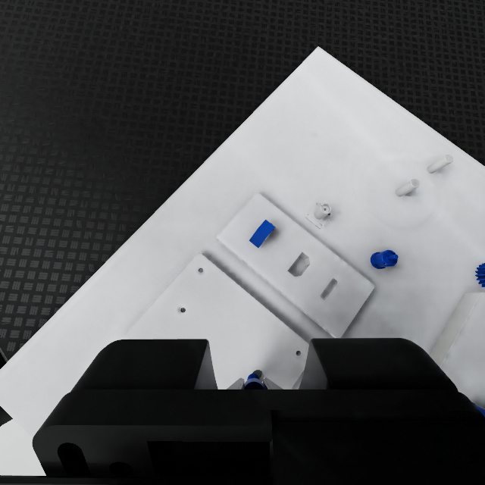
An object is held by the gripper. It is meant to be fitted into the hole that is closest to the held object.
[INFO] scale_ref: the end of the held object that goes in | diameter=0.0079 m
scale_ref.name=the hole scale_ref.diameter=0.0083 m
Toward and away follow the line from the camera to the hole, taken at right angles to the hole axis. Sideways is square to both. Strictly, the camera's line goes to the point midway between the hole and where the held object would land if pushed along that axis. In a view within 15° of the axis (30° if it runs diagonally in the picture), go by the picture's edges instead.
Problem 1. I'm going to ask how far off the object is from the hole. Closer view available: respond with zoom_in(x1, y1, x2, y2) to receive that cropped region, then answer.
zoom_in(210, 340, 310, 440)
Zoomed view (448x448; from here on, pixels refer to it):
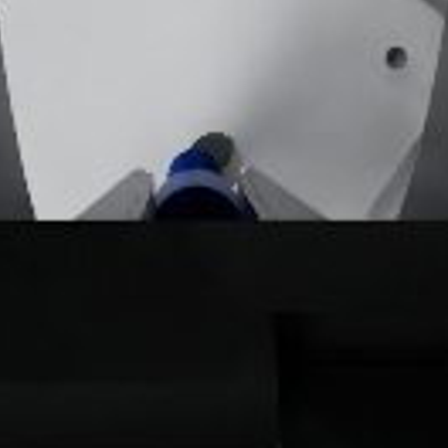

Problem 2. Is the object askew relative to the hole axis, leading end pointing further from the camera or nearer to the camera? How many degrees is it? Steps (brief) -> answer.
If it were straight, the object would be seen about 18° from end-on
It's seen about 14° from end-on
Its tail end leans 18 - 14 = 4° nearer to the camera, so its leading end points further from the camera
So: 4° further

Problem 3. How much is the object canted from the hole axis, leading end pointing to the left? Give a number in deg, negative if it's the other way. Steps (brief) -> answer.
Leading end at (194, 177)
10 mm back along its center line: (195, 197)
If it were straight, that would be at (202, 200)
The difference has a component of 5.8 px to the left
At about 7.38 px/mm, that's 5.8 / 7.38 = 0.8 mm
Its tail end leans asin(0.8 / 10) = 5° that way, so its leading end points to the right
So: -5
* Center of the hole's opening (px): (215, 163)
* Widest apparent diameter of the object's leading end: 60 px
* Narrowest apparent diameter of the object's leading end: 54 px
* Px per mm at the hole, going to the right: 6.7
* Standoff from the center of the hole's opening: 5.3 mm
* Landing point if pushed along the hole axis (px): (190, 165)
